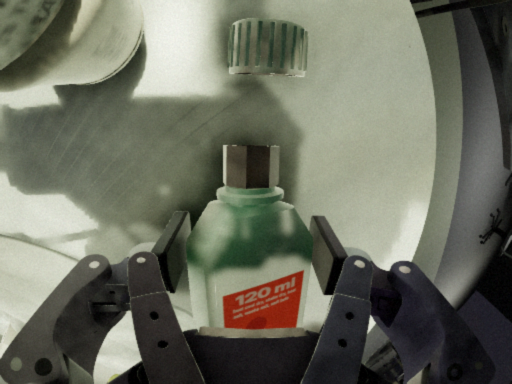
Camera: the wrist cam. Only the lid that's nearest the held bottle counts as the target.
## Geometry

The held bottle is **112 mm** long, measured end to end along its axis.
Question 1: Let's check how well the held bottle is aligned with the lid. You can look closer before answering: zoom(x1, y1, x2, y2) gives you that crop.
zoom(120, 20, 400, 300)
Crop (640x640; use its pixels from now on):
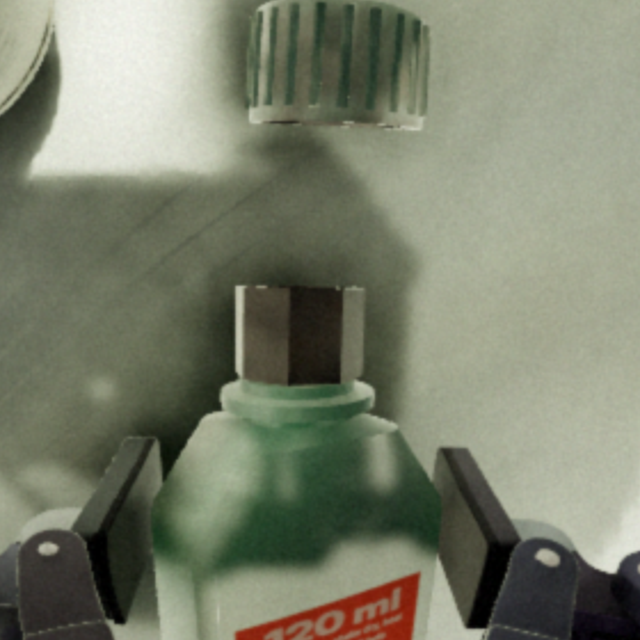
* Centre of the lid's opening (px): (335, 122)
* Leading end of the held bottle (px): (299, 286)
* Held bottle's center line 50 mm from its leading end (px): (294, 528)
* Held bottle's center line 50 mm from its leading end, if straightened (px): (291, 500)
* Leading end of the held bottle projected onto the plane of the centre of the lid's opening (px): (306, 122)

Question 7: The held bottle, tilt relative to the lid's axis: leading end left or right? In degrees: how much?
Left, 1°

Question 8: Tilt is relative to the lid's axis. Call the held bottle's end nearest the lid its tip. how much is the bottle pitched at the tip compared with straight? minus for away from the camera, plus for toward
-14°

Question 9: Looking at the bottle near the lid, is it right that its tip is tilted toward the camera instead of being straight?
No
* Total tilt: 14°
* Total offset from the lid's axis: 6 mm
